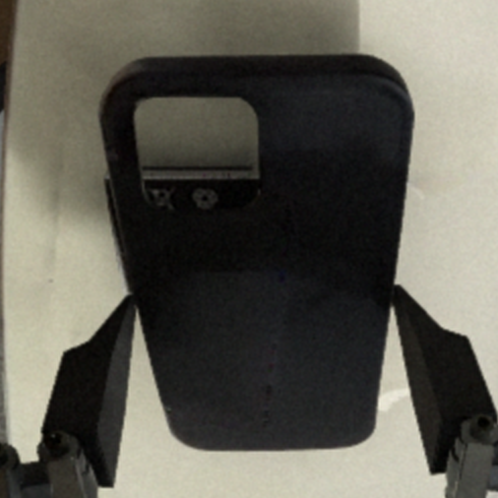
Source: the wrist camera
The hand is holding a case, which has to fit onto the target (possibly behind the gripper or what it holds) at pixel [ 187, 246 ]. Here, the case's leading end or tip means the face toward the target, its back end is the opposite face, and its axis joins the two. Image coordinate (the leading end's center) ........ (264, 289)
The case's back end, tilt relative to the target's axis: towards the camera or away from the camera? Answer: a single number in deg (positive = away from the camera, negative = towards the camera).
7

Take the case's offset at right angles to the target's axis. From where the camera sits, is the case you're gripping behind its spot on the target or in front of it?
In front

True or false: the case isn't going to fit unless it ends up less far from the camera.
False

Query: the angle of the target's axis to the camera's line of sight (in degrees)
36 degrees

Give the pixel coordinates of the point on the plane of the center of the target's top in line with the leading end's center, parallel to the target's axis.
(268, 246)

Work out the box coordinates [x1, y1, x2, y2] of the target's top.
[99, 175, 268, 308]

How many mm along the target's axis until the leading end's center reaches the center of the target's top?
23 mm

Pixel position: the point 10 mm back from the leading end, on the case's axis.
(265, 314)

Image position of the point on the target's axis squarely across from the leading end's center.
(176, 288)

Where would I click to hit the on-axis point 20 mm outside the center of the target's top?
(177, 282)

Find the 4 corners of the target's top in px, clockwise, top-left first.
(99, 175), (262, 175), (268, 308), (123, 304)

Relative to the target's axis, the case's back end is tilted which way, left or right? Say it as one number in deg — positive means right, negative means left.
5

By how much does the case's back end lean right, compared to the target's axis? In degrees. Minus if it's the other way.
5
